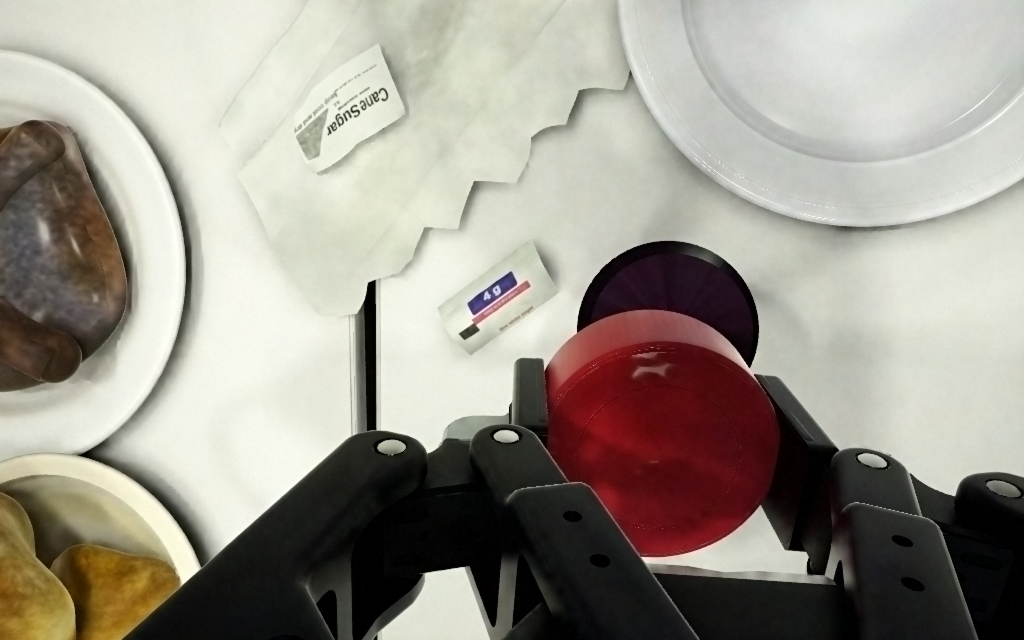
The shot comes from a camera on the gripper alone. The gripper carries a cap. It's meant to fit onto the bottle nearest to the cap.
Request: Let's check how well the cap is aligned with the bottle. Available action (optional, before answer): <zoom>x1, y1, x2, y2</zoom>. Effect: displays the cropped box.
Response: <zoom>430, 160, 910, 640</zoom>
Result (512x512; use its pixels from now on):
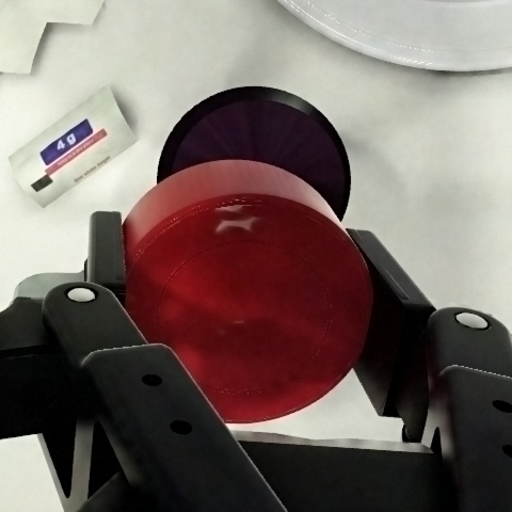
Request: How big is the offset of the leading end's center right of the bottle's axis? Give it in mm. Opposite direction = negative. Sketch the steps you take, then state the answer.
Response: Leading end at [227, 269], bottle at [256, 185]
Gap along the axis ≈ 27.6 mm
Pushed straight on, it lands at [221, 248]
Its miss has a component of 33.6 px left
Scale that way ≈ 4.12 px/mm
Offset = 33.6 / 4.12 = 8.2 mm
So: -8.2
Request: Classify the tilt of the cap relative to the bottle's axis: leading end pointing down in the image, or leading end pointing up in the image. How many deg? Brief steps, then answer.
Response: Leading end at [227, 269]
20 mm back along its center line: [242, 317]
If it were straight, that would be at [233, 290]
The difference has a component of 28.0 px down in the image
At about 5.27 px/mm, that's 28.0 / 5.27 = 5.3 mm
Its back end leans asin(5.3 / 20) = 15° that way, so its leading end points up in the image
So: Up, 15°
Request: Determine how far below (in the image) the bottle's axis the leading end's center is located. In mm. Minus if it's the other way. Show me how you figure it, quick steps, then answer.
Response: Leading end at [227, 269], bottle at [256, 185]
Gap along the axis ≈ 27.6 mm
Pushed straight on, it lands at [221, 248]
Its miss has a component of 63.0 px down in the image
Scale that way ≈ 4.03 px/mm
Offset = 63.0 / 4.03 = 15.6 mm
So: +15.6
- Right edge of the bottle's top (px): [345, 186]
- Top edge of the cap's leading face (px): [233, 158]
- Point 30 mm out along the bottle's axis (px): [269, 197]
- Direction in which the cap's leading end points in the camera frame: [0.04, -0.33, 0.94]
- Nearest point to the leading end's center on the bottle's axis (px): [268, 196]
